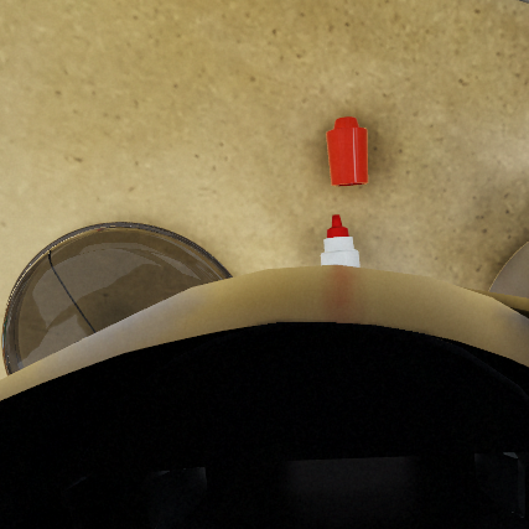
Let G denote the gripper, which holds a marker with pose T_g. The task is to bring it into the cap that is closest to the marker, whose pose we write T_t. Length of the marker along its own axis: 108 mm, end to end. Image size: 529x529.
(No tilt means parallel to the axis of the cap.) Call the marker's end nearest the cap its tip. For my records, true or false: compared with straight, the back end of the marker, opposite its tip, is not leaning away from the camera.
True
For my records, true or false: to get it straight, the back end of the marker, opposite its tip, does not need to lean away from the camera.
False
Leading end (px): (335, 215)
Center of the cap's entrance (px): (349, 184)
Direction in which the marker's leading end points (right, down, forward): [-0.09, -1.00, 0.00]
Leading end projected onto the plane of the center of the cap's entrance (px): (333, 184)
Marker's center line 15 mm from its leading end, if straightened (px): (338, 249)
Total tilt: 9 degrees
